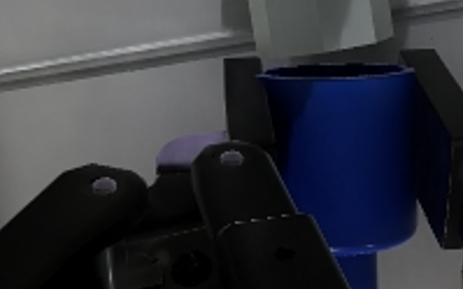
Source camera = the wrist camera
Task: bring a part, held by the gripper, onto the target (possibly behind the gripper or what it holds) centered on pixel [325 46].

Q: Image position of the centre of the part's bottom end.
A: (333, 70)

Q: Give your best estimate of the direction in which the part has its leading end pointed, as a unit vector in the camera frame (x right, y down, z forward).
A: [-0.04, -1.00, -0.08]

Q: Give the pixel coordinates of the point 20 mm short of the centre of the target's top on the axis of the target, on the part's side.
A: (342, 153)

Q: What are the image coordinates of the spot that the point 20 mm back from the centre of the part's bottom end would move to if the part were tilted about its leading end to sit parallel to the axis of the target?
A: (350, 174)

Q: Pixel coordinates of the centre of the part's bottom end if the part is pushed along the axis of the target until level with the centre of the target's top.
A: (329, 45)

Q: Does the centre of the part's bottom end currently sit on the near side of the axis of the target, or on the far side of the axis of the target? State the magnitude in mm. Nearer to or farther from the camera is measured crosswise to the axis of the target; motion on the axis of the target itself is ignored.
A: Unclear from this view: probably between 6.0 mm to the near side and 18.0 mm to the far side. I'd look again from closer, or from another side.

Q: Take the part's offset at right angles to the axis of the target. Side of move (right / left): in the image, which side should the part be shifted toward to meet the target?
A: Left

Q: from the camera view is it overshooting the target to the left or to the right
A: to the right

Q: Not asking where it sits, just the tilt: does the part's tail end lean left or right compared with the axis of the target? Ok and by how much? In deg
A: left, 7.1°
